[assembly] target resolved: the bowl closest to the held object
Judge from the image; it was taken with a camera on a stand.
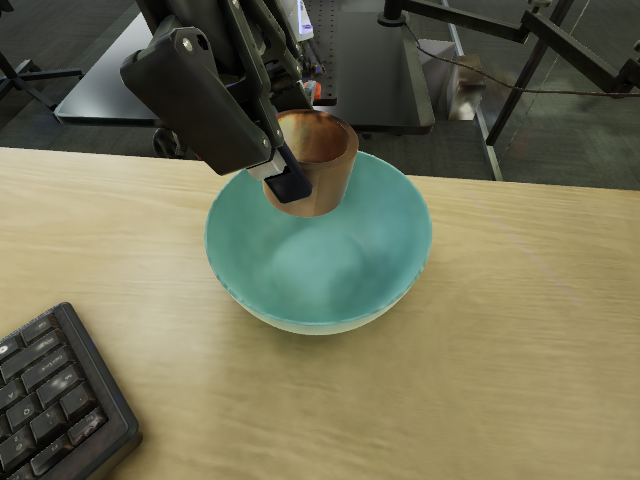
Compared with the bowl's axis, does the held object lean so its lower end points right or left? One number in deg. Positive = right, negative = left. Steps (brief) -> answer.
Lower end at [304, 188]
30 mm back along its center line: [307, 155]
If it were straight, that would be at [302, 156]
The difference has a component of 4.7 px right
At about 1.54 px/mm, that's 4.7 / 1.54 = 3.1 mm
Its upper end leans asin(3.1 / 30) = 6° that way, so its lower end points left
So: -6

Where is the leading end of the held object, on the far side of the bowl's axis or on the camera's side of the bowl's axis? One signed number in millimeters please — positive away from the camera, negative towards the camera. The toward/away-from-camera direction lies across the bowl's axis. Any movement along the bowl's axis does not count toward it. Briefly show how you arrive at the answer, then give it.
Lower end at [304, 188], bowl at [319, 218]
Gap along the axis ≈ 22.1 mm
Pushed straight in, it lands at [305, 209]
Its miss has a component of 9.2 px away from the camera
Scale that way ≈ 1.0 px/mm
Offset = 9.2 / 1.0 = 9.2 mm
So: +9.2

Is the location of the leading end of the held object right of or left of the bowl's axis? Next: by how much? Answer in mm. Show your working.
Lower end at [304, 188], bowl at [319, 218]
Gap along the axis ≈ 22.1 mm
Pushed straight in, it lands at [305, 209]
Its miss has a component of 13.7 px left
Scale that way ≈ 1.31 px/mm
Offset = 13.7 / 1.31 = 10.5 mm
So: left, 10.5 mm

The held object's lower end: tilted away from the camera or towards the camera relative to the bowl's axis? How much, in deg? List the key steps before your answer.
If it were straight, the held object would be seen about 45° from end-on
It's seen about 47° from end-on
Its upper end leans 47 - 45 = 2° away from the camera, so its lower end points towards the camera
So: towards, 2°
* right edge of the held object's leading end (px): [344, 191]
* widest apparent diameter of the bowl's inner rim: 222 px
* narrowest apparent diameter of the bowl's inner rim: 175 px
